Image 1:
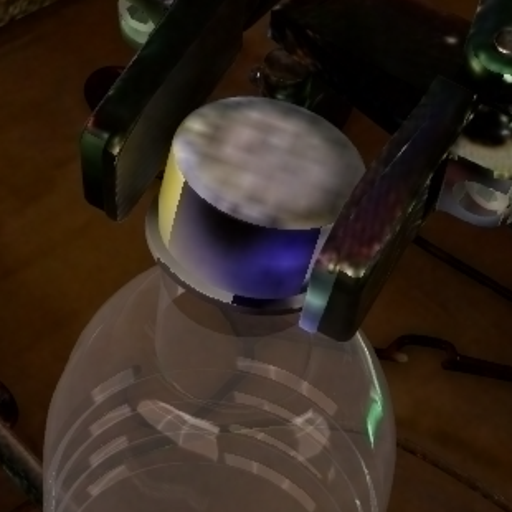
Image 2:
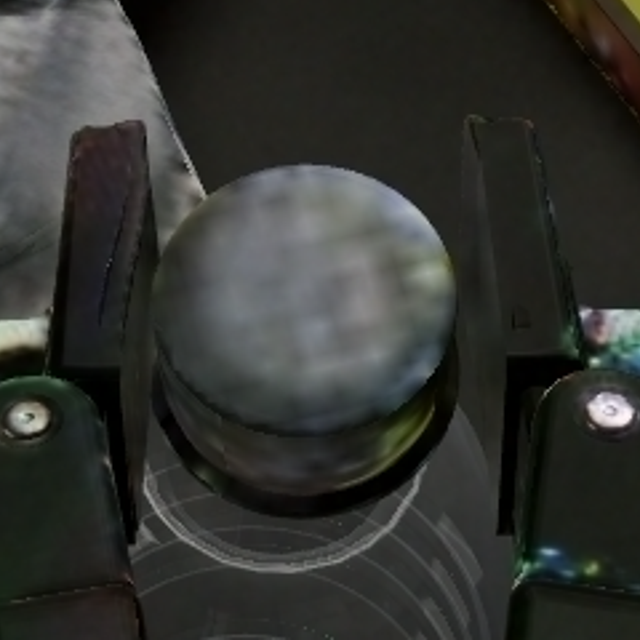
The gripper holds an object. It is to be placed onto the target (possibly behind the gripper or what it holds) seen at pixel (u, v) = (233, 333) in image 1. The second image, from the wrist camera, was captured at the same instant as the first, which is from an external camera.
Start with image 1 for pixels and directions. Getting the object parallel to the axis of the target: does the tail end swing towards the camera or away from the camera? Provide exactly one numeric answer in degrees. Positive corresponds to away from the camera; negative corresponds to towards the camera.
-7

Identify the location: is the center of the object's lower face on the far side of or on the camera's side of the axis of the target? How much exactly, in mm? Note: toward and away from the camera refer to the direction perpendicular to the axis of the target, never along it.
far side, 3.9 mm

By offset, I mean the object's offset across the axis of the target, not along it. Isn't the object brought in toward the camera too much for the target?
No

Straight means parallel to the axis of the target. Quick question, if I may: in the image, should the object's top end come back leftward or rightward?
It should come back 7° leftward.

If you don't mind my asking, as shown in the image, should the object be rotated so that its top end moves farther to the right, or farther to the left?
Its top end should move 7° farther to the left.
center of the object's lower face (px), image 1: [245, 243]
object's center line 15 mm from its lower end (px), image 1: [268, 172]
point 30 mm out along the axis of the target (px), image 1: [251, 211]
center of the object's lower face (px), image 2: [304, 373]
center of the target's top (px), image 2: [280, 438]
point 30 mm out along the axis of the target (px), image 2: [292, 275]
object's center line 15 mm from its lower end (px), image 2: [302, 307]
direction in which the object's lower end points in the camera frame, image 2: [0.00, 0.54, 0.84]
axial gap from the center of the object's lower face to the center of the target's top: 18.0 mm
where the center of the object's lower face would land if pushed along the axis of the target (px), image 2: [295, 466]
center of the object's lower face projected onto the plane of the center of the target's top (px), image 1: [235, 314]
